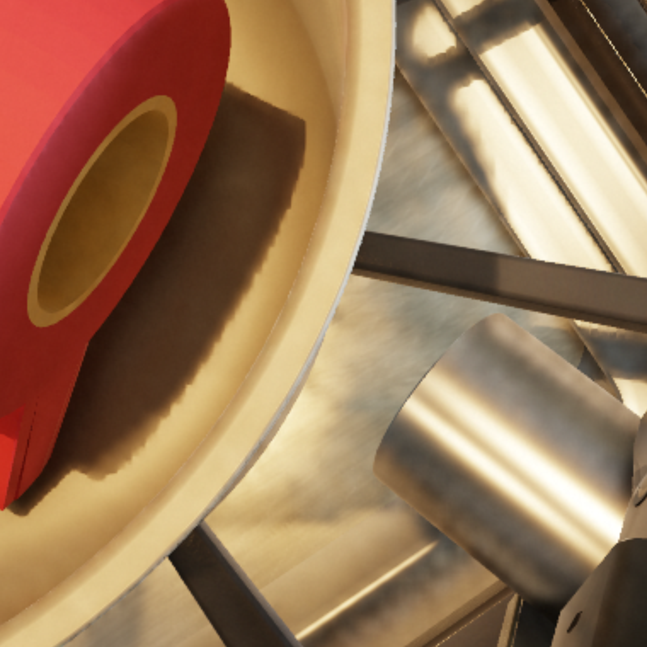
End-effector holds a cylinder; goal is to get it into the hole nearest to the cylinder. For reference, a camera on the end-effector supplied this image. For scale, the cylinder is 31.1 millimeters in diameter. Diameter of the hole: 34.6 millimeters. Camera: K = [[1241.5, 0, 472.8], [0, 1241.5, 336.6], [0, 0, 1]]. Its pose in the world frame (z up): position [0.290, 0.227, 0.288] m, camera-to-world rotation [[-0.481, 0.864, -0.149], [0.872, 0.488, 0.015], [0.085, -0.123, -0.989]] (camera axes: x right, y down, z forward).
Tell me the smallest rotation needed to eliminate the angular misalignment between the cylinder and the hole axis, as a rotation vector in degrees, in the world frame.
[-13, 0, 10]
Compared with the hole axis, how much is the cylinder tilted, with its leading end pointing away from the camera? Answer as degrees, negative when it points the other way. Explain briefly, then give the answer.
If it were straight, the cylinder would be seen about 91° from end-on
It's seen about 77° from end-on
Its back end leans 91 - 77 = 14° towards the camera, so its leading end points away from the camera
So: +14
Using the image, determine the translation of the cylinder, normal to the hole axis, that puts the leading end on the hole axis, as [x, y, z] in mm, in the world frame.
[0.5, 0.0, 0.2]
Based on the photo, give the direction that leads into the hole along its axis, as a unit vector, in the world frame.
[0.00, -1.00, 0.00]
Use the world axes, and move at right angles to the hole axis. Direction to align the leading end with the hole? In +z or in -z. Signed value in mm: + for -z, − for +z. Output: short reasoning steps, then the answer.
Move down in the image ≈ 0.5 mm, along [1.00, 0.00, -0.09]
Move away from the camera ≈ -0.3 mm, along [-0.09, 0.00, -1.00]
z: 0.5 × -0.09 + -0.3 × -1.0 = 0.3 mm
So: -0.3
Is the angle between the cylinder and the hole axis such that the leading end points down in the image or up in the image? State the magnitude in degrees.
up, 9°
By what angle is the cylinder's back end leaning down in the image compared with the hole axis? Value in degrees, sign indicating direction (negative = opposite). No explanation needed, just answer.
+9
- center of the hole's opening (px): (105, 212)
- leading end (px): (440, 395)
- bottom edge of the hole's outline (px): (47, 313)
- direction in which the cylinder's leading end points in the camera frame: [-0.77, -0.59, 0.24]
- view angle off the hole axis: 74°
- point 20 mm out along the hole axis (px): (223, 277)
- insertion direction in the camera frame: [-0.87, -0.49, -0.01]
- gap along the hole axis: 57.0 mm
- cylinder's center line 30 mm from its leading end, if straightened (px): (614, 492)
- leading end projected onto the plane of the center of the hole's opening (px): (108, 209)
